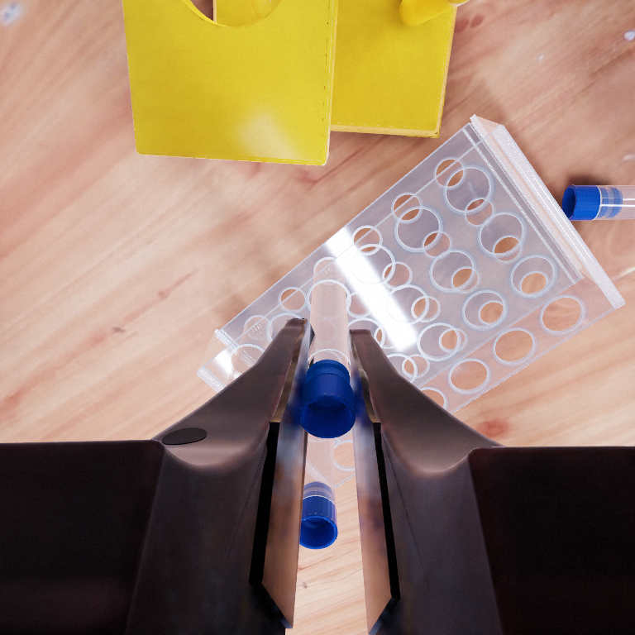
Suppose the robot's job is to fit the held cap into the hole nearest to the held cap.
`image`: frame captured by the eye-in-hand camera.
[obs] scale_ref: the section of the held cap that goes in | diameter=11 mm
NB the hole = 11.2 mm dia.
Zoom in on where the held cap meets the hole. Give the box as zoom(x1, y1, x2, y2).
zoom(280, 310, 400, 430)
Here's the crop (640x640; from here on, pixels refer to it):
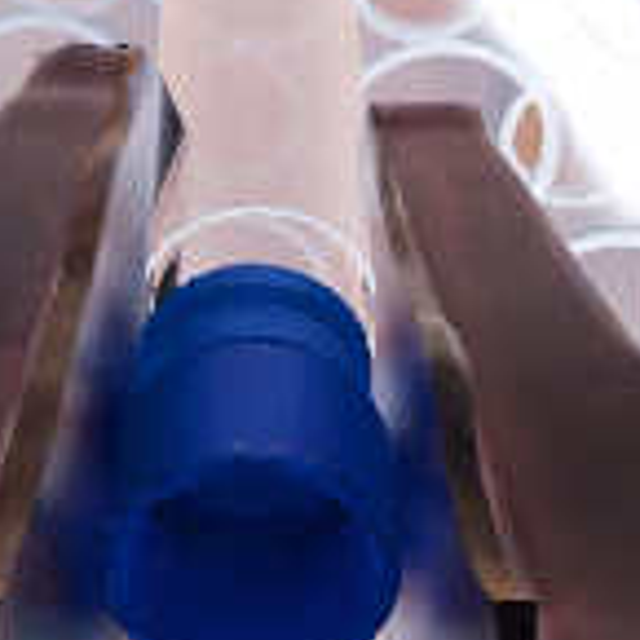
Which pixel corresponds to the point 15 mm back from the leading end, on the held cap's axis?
[250, 549]
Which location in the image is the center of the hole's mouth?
[257, 315]
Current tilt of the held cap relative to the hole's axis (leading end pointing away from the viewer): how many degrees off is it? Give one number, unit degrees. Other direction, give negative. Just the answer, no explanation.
-4
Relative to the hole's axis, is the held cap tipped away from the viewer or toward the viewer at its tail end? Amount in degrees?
away, 4°
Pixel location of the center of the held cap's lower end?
[254, 341]
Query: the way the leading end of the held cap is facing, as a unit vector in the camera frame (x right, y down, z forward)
[0.03, -0.50, 0.86]
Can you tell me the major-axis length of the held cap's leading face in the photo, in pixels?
230 px
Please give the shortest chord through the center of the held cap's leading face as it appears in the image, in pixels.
185 px
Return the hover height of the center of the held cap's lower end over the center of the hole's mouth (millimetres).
3.3 mm
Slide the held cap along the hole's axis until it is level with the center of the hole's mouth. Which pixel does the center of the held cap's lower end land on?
[254, 304]
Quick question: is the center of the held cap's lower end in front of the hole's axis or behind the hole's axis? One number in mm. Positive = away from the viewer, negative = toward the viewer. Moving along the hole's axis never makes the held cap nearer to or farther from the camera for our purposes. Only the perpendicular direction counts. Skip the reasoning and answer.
-0.6
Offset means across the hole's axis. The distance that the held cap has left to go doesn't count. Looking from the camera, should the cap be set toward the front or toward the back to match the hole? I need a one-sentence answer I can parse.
It should be set toward the back.
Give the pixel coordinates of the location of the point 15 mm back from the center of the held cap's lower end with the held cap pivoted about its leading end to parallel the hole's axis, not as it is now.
[250, 528]
